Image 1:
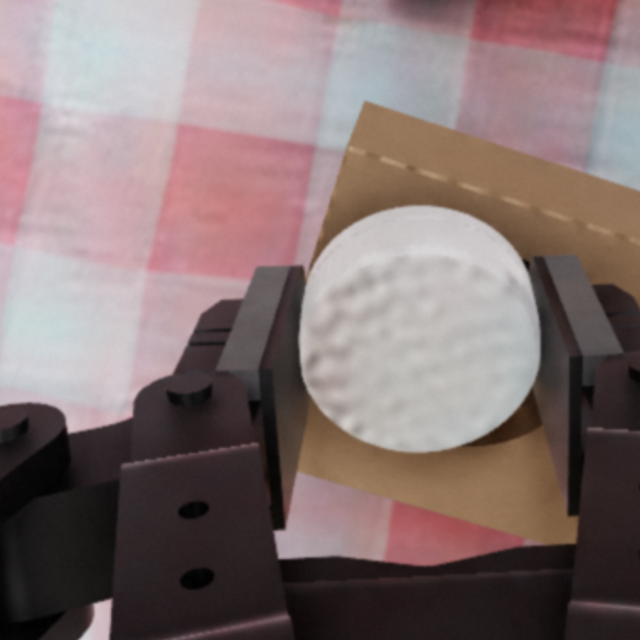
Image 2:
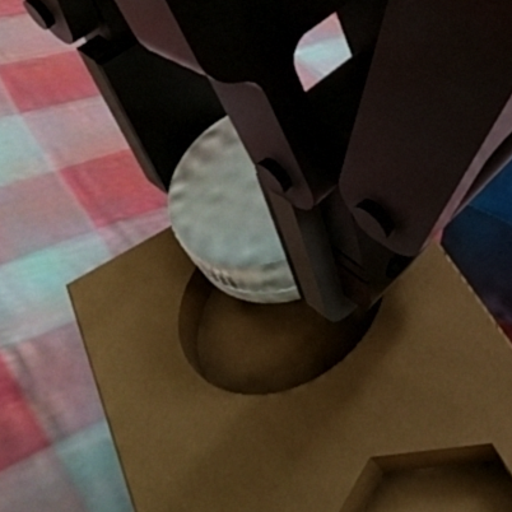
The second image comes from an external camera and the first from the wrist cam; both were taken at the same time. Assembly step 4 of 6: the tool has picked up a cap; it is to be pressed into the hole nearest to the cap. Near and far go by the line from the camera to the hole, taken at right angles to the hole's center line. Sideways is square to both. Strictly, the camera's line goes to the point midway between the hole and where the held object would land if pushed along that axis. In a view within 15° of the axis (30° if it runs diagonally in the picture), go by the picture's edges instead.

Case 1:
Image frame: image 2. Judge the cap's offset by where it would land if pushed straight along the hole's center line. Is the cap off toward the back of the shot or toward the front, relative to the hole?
Toward the back

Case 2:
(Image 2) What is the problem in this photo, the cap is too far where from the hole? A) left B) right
B

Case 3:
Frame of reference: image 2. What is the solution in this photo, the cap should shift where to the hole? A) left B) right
A

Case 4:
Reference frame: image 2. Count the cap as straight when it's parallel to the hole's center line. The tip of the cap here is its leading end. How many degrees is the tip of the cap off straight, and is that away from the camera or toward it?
5.4°, away from the camera

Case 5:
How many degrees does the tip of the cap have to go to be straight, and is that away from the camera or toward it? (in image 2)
5.4°, toward the camera

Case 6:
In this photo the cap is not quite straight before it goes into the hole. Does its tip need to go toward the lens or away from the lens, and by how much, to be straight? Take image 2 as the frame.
Toward the lens, 5.4°
